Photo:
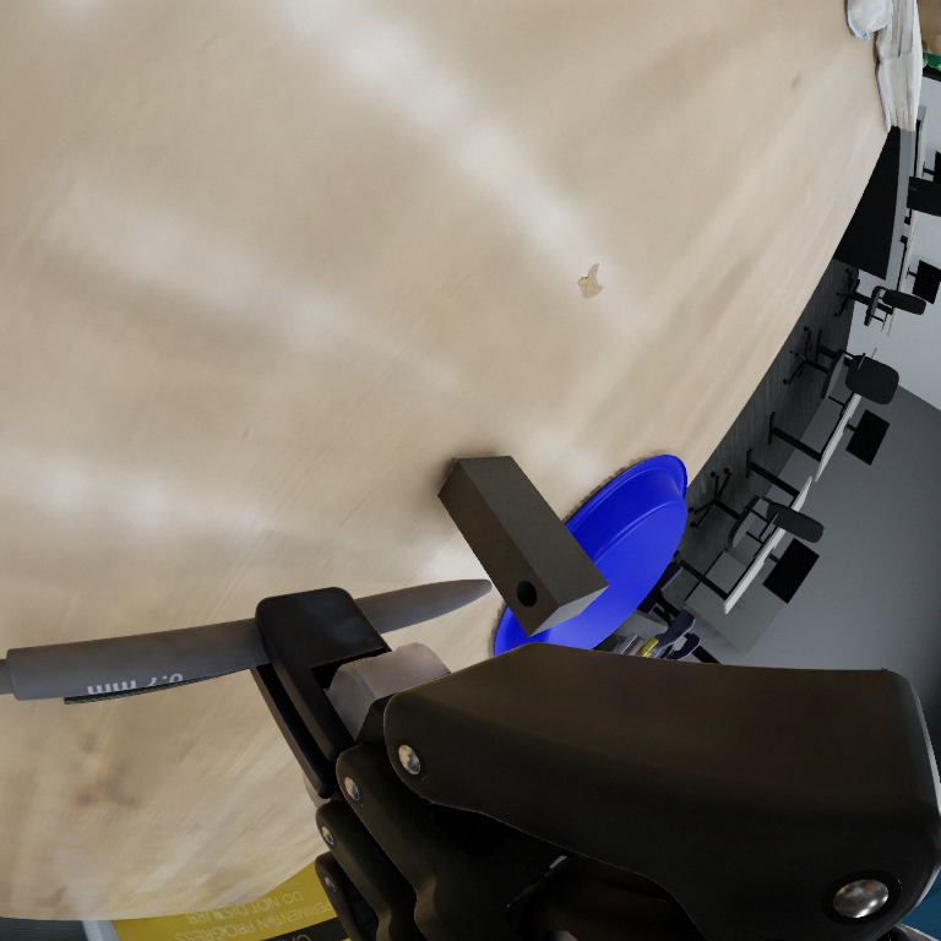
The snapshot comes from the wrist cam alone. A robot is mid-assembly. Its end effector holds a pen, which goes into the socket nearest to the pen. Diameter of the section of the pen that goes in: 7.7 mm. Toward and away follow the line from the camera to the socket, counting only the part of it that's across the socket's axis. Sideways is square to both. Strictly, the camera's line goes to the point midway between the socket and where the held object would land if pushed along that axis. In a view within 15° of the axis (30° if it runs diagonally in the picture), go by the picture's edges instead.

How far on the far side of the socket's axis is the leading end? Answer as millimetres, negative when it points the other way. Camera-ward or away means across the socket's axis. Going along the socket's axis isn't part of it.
-8
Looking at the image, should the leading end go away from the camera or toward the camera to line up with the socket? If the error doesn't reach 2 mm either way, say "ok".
away
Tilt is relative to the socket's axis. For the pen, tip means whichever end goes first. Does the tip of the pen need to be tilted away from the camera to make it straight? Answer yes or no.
no
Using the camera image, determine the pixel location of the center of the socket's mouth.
[526, 593]
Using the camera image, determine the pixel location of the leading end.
[488, 585]
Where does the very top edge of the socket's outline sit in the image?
[522, 580]
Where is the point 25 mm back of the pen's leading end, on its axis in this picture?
[431, 601]
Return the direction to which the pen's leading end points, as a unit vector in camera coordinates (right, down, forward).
[0.66, 0.00, 0.76]
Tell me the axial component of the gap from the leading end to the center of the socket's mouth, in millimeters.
22
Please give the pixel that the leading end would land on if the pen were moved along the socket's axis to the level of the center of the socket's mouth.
[535, 571]
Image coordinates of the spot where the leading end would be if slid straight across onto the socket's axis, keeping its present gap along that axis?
[479, 609]
